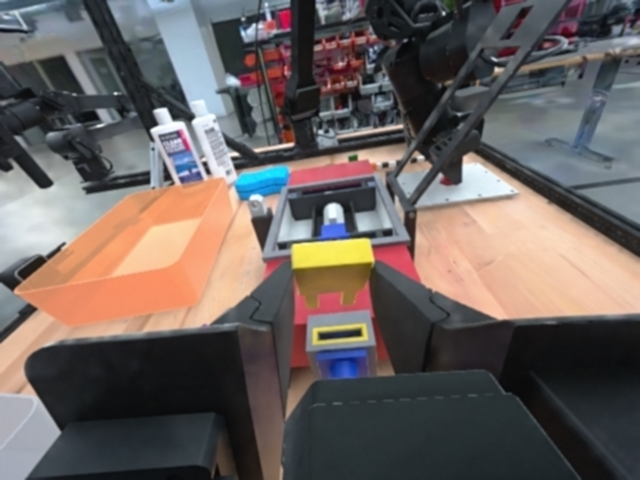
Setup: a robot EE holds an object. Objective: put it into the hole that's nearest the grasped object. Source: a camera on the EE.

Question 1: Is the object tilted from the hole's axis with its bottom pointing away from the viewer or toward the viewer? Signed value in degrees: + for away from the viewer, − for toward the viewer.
24
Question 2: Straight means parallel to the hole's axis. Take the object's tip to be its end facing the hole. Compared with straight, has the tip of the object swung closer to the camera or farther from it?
farther
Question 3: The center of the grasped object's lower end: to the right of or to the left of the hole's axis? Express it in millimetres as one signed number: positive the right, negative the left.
-2.5
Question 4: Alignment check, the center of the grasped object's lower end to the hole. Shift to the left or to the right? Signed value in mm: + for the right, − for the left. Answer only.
2.5
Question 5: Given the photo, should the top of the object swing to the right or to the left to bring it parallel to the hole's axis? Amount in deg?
5° left
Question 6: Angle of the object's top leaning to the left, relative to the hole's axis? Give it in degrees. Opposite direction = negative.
-5
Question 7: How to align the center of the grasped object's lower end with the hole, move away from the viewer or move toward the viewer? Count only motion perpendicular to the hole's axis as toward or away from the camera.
away
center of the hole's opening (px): (339, 333)
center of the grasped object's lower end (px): (329, 305)
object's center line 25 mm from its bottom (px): (330, 288)
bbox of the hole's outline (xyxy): [317, 327, 363, 340]
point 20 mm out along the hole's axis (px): (335, 312)
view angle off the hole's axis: 36°
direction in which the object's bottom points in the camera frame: [0.02, 0.53, 0.85]
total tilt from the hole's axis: 25°
